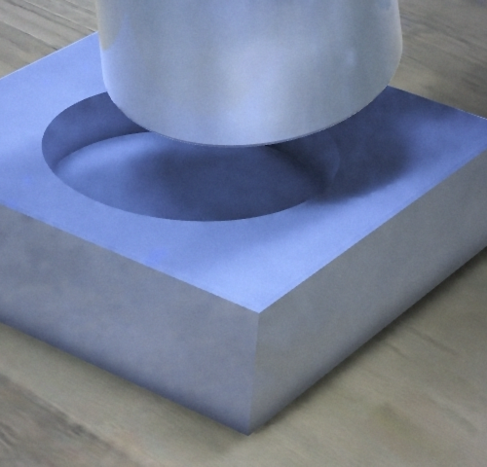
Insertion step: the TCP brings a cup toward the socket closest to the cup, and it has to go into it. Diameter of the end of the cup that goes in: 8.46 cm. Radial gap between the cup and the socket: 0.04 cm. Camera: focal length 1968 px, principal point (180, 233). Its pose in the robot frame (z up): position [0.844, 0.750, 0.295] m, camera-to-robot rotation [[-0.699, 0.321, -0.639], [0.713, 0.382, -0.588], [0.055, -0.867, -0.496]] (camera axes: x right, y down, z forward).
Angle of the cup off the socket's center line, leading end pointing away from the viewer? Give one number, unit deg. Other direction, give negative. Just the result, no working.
11.1
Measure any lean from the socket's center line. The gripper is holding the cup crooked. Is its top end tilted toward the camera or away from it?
toward
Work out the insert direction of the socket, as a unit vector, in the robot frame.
[0.00, 0.00, -1.00]
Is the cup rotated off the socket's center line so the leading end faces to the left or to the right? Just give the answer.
Right
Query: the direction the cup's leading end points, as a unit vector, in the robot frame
[-0.25, -0.01, -0.97]
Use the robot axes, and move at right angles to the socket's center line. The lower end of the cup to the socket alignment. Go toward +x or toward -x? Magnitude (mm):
+x, 13.0 mm
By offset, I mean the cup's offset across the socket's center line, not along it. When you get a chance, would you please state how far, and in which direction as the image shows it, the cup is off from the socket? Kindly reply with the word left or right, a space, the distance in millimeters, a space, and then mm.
right 15.4 mm
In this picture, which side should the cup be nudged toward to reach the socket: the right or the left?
It should be nudged toward the left.
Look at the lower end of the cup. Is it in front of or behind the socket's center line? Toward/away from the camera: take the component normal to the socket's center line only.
Behind
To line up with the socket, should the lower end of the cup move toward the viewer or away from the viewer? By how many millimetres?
Toward, 3.8 mm
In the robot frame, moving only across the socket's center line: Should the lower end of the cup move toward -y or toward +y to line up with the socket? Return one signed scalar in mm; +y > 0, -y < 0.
-9.0
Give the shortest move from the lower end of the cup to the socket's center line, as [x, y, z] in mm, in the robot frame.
[13.0, -9.0, 0.0]
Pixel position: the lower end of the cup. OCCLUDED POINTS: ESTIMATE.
(252, 56)
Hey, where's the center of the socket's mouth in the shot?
(190, 147)
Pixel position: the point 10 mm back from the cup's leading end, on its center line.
(248, 26)
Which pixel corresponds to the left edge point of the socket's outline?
(41, 137)
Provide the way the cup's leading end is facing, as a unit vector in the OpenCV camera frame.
[0.12, 0.76, 0.64]
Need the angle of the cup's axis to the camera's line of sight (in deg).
54.9°
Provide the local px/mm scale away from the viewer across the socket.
1.6
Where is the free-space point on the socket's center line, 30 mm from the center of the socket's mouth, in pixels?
(197, 51)
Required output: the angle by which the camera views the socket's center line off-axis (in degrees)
62.8°
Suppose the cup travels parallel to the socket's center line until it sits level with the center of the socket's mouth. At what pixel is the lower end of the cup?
(244, 145)
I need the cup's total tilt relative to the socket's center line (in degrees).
14.4°
